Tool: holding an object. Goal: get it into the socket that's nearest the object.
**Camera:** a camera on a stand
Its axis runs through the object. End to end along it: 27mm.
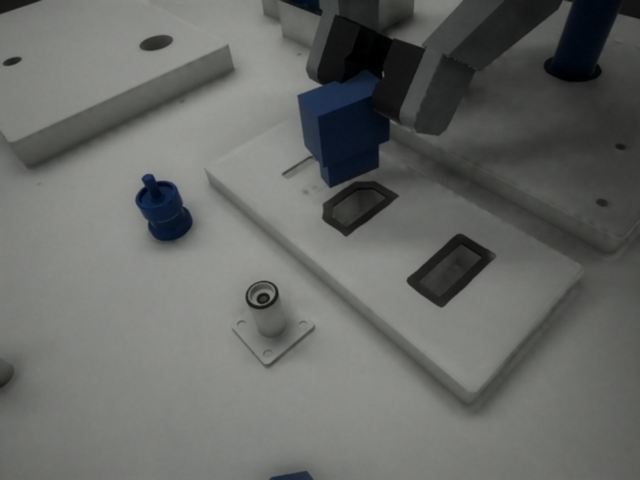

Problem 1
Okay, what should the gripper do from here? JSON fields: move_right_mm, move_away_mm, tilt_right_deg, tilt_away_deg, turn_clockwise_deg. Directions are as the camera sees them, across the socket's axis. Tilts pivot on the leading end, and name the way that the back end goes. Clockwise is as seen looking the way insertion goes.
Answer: {"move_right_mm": 2.1, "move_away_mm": -3.5, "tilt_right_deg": 1, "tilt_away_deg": 0, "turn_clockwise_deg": 0}
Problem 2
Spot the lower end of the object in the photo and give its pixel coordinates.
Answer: (348,170)
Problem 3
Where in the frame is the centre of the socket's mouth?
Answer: (356,204)
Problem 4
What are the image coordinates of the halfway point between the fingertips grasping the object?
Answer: (368,110)
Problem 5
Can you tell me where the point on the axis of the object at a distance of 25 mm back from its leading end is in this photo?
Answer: (343,97)
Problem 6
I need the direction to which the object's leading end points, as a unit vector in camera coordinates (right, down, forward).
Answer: [0.10, 0.64, 0.76]
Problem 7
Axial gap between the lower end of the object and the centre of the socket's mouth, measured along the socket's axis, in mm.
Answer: 11 mm
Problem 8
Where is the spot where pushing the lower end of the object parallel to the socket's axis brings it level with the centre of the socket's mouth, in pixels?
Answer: (349,196)
